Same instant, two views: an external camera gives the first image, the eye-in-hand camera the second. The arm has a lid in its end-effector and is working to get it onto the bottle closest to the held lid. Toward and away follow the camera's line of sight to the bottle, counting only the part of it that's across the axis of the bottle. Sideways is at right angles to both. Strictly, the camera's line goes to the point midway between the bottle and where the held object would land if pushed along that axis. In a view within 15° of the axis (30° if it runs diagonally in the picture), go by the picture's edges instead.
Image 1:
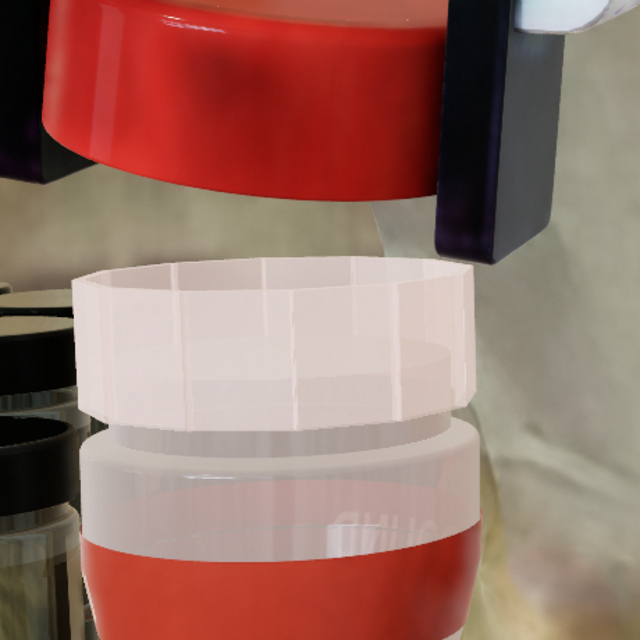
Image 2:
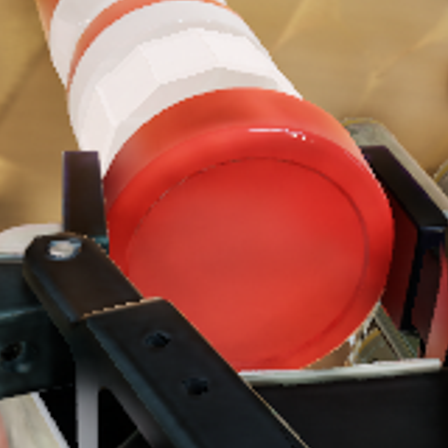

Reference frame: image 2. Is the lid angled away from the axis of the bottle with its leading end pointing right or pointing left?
right
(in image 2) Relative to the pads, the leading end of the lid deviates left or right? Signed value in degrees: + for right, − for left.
3
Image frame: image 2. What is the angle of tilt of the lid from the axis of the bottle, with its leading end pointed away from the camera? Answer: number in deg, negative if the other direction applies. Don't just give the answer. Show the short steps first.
If it were straight, the lid would be seen about 43° from end-on
It's seen about 30° from end-on
Its tail end leans 43 - 30 = 13° closer to the camera, so its leading end points farther from the camera
Answer: 13
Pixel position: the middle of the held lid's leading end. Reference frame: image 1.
(272, 138)
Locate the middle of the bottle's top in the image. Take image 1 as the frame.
(276, 272)
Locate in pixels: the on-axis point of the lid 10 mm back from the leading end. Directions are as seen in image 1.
(279, 57)
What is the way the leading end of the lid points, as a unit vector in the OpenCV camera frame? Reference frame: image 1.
[-0.13, 0.93, 0.35]
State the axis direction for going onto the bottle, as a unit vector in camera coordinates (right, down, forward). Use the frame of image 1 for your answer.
[0.02, 0.99, 0.15]
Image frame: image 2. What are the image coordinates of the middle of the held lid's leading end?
(235, 217)
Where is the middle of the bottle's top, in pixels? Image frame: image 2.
(208, 165)
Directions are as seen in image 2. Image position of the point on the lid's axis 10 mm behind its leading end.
(242, 243)
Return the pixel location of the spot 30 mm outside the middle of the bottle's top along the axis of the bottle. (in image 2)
(257, 255)
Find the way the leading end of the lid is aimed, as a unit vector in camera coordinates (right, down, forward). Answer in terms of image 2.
[0.02, -0.34, 0.94]
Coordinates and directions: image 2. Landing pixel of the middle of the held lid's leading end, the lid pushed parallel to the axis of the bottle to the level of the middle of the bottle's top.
(210, 172)
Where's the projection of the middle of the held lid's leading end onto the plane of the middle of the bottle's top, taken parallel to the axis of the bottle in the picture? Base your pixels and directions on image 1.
(277, 271)
